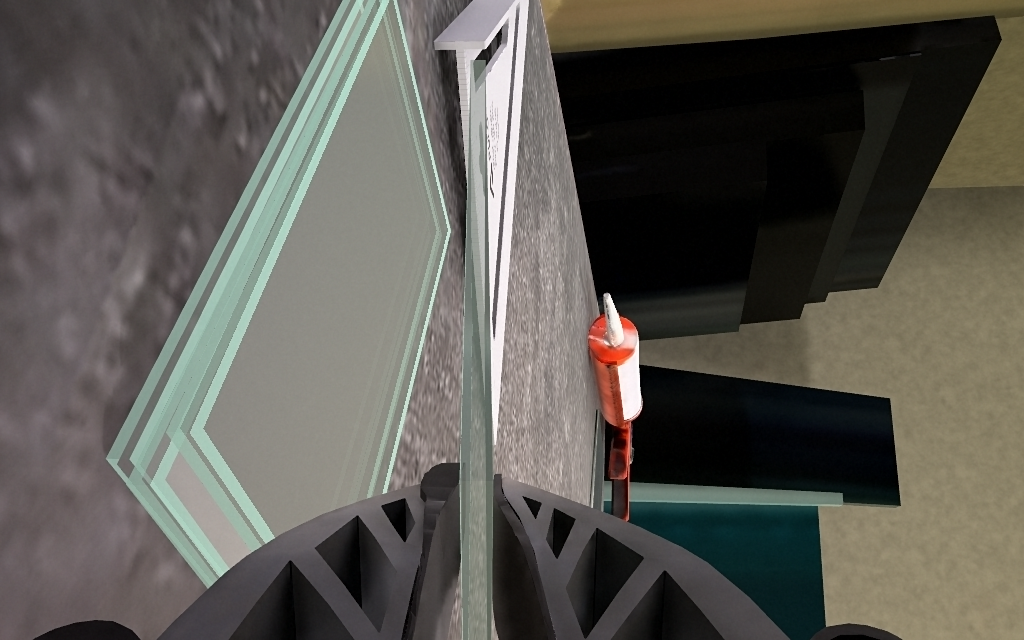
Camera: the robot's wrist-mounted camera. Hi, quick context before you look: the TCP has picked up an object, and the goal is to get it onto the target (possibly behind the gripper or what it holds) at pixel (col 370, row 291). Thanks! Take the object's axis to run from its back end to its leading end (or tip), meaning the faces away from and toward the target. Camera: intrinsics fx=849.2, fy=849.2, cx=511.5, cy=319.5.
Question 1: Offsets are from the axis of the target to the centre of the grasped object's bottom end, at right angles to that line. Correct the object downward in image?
No
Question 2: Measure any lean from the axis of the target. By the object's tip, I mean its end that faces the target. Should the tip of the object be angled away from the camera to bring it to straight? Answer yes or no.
yes
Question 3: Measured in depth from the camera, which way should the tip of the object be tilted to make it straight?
Away from the camera
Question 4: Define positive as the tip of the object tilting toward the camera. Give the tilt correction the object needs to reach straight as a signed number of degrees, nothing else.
-12.3
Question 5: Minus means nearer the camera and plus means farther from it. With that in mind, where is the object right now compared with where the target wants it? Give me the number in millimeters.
-18.1 mm
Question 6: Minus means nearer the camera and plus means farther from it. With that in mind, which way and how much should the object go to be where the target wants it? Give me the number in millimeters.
+18.1 mm
